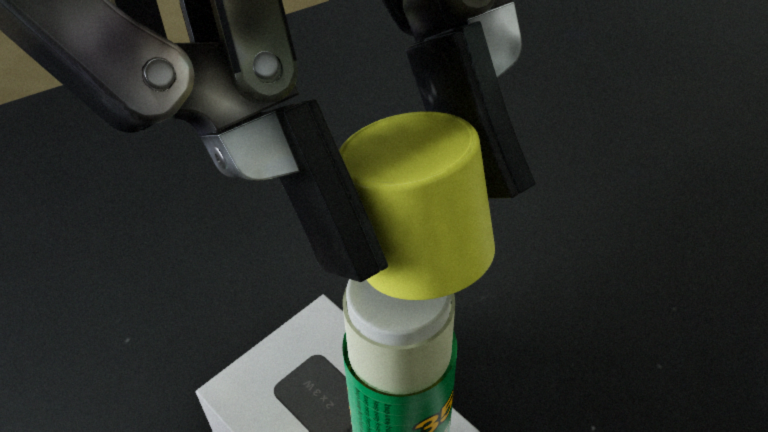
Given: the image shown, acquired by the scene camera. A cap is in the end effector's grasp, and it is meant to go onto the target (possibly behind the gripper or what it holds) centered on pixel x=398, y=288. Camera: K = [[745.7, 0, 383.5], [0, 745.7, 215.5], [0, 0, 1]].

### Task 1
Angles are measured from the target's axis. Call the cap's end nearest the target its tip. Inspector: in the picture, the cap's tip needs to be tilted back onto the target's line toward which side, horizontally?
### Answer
Left

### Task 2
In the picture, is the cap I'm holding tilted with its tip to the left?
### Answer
No

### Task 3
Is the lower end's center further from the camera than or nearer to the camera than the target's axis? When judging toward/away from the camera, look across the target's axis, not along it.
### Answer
further

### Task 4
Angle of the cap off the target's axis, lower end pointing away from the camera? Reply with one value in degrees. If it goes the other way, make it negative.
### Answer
-12

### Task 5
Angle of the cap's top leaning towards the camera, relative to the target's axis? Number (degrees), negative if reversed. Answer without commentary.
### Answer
-12
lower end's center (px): [427, 254]
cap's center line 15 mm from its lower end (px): [416, 201]
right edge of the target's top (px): [452, 289]
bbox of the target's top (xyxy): [345, 247, 451, 333]
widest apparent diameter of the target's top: 106 px
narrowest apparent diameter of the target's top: 85 px
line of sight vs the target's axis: 36°
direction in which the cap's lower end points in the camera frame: [0.19, 0.80, 0.57]
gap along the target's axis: 10 mm
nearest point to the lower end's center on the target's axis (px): [398, 261]
